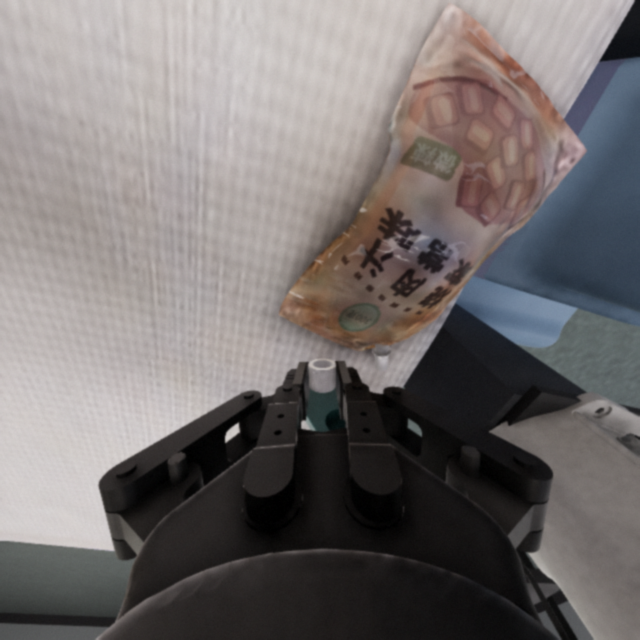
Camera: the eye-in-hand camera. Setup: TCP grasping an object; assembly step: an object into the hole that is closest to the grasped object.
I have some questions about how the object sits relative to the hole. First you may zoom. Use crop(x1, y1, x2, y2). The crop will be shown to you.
crop(270, 330, 400, 460)
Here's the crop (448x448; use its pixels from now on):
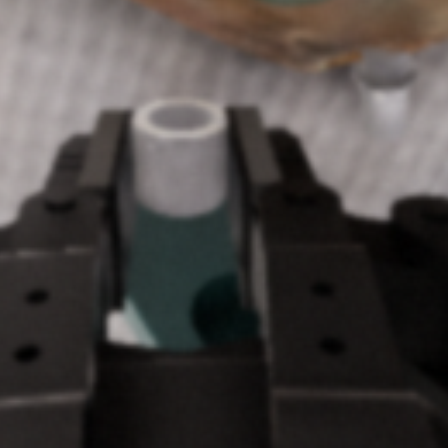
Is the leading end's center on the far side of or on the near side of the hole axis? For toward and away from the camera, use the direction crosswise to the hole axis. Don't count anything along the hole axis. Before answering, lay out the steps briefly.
Leading end at [180, 193], hole at [236, 310]
Gap along the axis ≈ 30.8 mm
Pushed straight in, it lands at [197, 297]
Its miss has a component of 18.6 px to the far side
Scale that way ≈ 3.92 px/mm
Offset = 18.6 / 3.92 = 4.7 mm
Answer: Far side
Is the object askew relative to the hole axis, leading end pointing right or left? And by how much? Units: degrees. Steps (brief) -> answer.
Leading end at [180, 193]
10 mm back along its center line: [180, 147]
If it were straight, that would be at [174, 155]
The difference has a component of 6.9 px right
At about 5.04 px/mm, that's 6.9 / 5.04 = 1.4 mm
Its back end leans asin(1.4 / 10) = 8° that way, so its leading end points left
Answer: 8° left
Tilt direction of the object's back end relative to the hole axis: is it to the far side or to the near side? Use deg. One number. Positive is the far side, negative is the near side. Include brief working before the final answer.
Leading end at [180, 193]
10 mm back along its center line: [180, 147]
If it were straight, that would be at [174, 155]
The difference has a component of 8.3 px to the far side
At about 3.37 px/mm, that's 8.3 / 3.37 = 2.5 mm
Its back end leans asin(2.5 / 10) = 14° that way, so its leading end points to the near side
Answer: 14
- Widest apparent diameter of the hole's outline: 92 px
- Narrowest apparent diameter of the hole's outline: 80 px
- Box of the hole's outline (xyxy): [190, 272, 282, 353]
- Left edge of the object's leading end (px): [134, 194]
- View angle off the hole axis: 38°
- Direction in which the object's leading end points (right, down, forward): [0.00, 0.98, 0.21]
